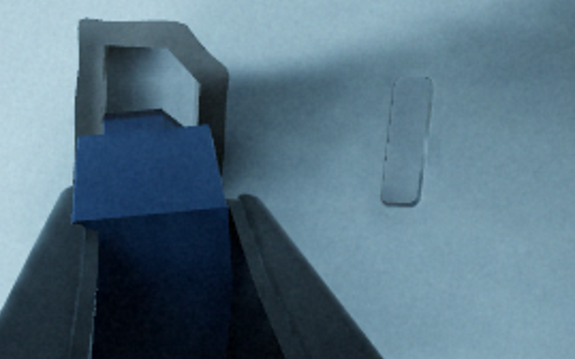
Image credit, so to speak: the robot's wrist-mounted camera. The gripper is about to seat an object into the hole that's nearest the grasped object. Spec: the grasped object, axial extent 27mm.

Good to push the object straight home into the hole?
No. Tilt the object's rear end 2° left and 7° to the near side, pivoting on its leading end. Move the object 4.2 mm to the near side. Then guide it straight in.
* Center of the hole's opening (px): (149, 135)
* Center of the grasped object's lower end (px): (149, 186)
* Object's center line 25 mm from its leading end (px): (160, 320)
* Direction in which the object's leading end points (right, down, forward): [-0.07, -0.41, 0.91]
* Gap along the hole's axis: 4.0 mm
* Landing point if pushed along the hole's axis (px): (150, 174)
